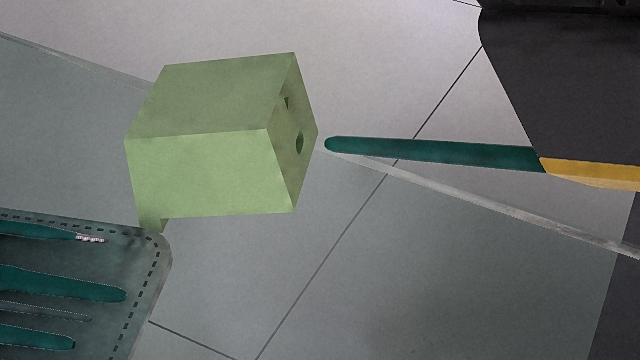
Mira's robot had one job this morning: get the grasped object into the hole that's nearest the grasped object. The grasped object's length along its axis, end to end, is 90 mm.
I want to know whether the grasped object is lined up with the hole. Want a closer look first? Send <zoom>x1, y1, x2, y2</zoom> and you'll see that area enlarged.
<zoom>270, 50, 440, 220</zoom>
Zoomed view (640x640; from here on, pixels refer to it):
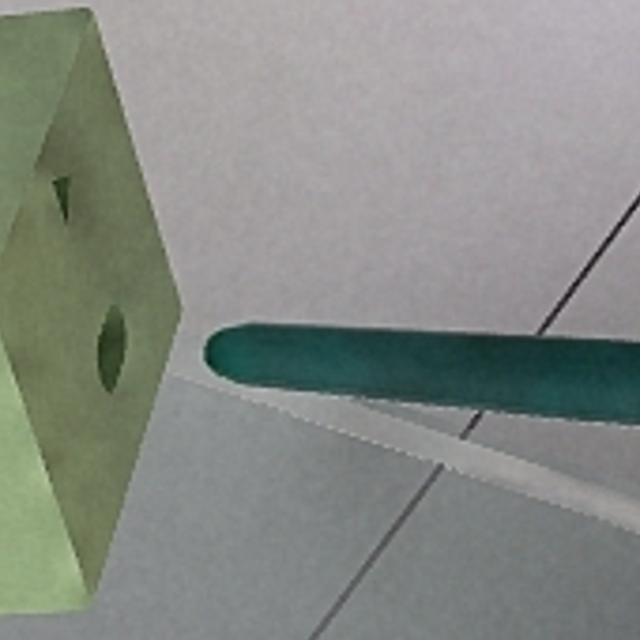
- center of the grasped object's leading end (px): (208, 350)
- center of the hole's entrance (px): (112, 348)
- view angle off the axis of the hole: 72 degrees
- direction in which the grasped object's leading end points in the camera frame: [-0.95, -0.08, 0.29]
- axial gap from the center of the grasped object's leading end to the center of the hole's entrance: 7.1 mm
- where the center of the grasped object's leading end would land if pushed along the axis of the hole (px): (119, 356)
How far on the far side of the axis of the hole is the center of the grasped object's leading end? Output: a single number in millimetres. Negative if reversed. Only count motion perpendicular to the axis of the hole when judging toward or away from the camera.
1.7
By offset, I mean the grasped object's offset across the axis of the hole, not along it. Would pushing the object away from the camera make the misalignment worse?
Yes
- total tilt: 8 degrees
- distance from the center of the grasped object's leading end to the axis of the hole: 1.8 mm
